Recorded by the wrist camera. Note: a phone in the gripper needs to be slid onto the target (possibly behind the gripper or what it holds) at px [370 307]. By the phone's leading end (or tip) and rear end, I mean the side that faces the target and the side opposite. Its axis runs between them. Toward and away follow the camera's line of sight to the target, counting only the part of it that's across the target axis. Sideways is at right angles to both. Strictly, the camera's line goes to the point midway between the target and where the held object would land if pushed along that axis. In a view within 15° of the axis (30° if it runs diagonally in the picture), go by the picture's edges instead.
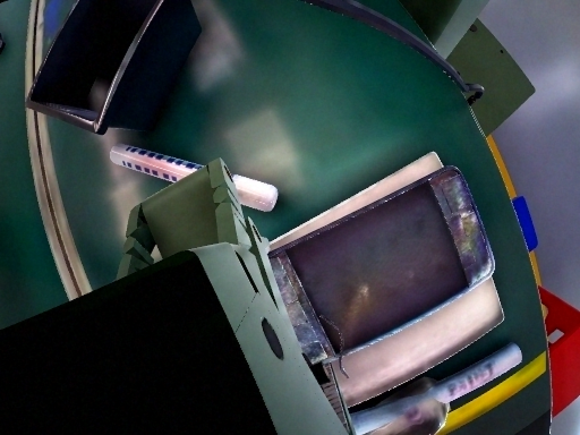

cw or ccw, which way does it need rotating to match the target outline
ccw
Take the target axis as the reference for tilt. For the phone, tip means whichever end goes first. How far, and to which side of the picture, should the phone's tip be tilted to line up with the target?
2.6° to the right
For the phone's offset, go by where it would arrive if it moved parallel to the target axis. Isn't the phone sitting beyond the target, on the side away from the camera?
No
